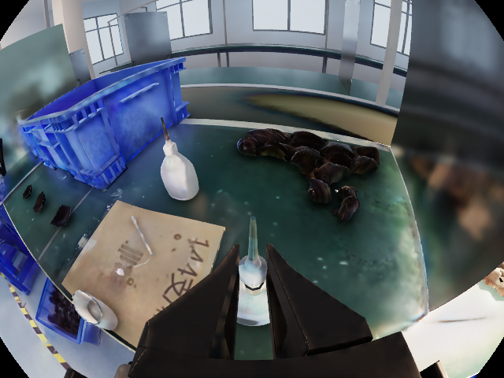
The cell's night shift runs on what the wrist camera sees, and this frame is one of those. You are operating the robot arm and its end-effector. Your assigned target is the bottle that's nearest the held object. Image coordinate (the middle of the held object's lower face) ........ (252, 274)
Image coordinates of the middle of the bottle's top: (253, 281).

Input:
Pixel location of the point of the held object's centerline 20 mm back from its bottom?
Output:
(252, 255)
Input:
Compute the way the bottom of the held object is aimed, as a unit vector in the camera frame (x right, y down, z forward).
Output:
[0.00, 0.81, 0.59]
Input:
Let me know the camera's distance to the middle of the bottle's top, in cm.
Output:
12.2 cm
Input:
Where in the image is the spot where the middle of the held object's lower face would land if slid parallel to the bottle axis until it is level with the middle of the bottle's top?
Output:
(253, 276)
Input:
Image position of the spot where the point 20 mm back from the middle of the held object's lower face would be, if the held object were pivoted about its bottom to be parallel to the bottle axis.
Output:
(252, 259)
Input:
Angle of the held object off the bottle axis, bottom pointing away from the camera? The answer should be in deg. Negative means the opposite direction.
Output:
-8
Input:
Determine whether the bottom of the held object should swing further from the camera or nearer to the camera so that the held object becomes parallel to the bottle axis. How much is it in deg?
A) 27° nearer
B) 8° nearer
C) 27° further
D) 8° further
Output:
D
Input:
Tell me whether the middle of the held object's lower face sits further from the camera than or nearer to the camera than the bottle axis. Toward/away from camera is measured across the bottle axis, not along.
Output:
further
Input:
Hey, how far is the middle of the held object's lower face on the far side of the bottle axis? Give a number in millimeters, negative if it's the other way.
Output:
3
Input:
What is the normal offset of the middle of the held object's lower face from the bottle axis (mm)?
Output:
3
